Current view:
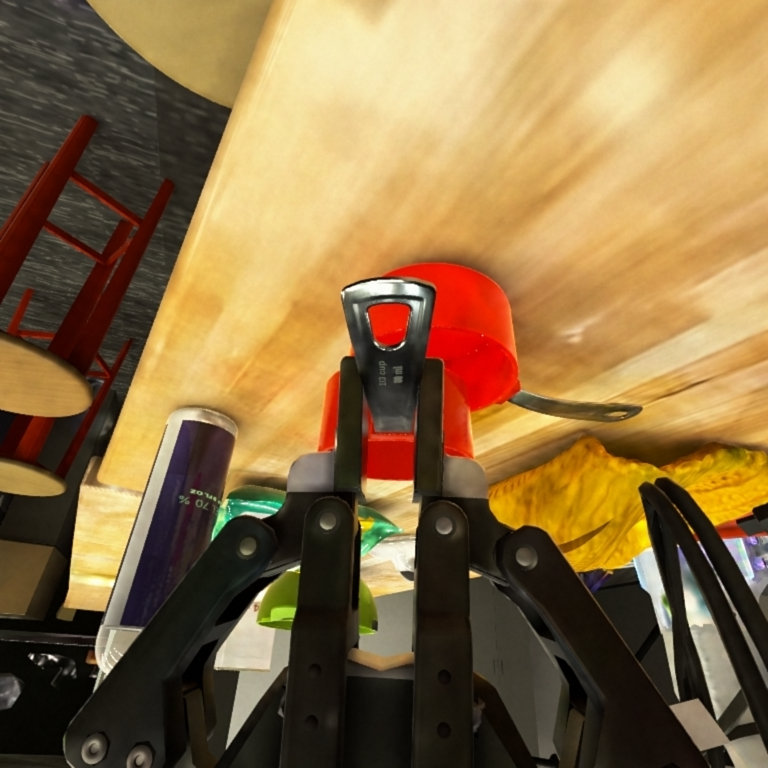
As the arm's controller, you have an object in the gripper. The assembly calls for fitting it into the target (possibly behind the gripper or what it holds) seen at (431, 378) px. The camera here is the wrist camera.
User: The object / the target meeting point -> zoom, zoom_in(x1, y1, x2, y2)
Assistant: zoom_in(120, 180, 510, 570)
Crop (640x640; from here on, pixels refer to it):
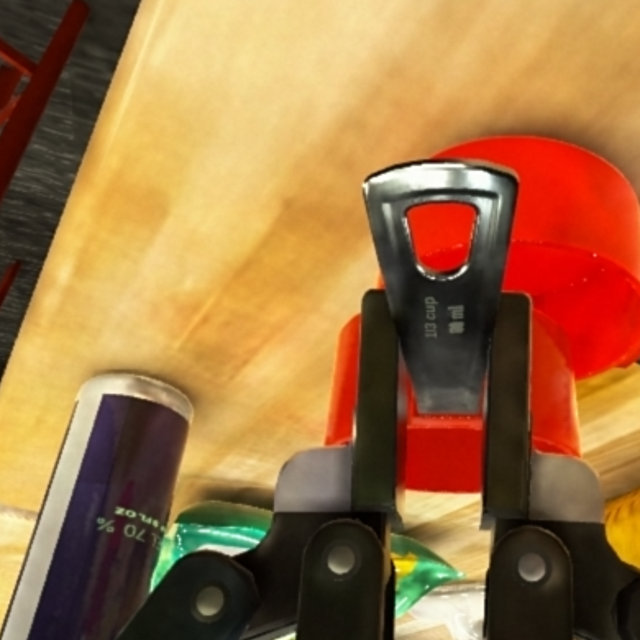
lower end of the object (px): (453, 342)
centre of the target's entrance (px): (510, 325)
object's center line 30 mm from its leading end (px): (450, 455)
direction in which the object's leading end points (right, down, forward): [0.03, -0.91, 0.41]
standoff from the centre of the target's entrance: 5.7 mm
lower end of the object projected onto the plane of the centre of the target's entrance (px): (454, 324)
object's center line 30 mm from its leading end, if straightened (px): (447, 450)

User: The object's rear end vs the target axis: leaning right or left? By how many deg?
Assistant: right, 1°

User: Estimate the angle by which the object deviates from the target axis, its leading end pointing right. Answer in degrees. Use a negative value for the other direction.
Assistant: -1

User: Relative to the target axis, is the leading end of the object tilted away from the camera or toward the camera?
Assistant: toward

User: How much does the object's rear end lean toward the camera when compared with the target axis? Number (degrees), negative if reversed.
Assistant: -7
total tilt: 7°
